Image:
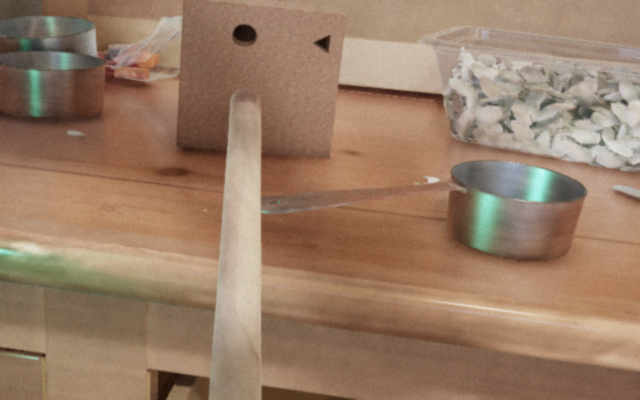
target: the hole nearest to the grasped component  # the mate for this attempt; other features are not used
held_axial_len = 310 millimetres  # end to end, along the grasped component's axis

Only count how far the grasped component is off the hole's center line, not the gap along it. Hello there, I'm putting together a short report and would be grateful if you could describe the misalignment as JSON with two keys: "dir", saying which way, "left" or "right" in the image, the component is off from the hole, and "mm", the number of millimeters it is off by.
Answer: {"dir": "right", "mm": 2.7}

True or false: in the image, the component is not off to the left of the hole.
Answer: True

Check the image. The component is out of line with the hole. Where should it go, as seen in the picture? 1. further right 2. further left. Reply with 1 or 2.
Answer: 2

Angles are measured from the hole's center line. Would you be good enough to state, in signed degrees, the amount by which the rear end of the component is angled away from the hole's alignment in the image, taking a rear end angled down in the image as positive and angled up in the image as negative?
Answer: +17°

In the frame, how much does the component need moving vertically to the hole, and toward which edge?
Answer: 4.6 mm, toward the top edge
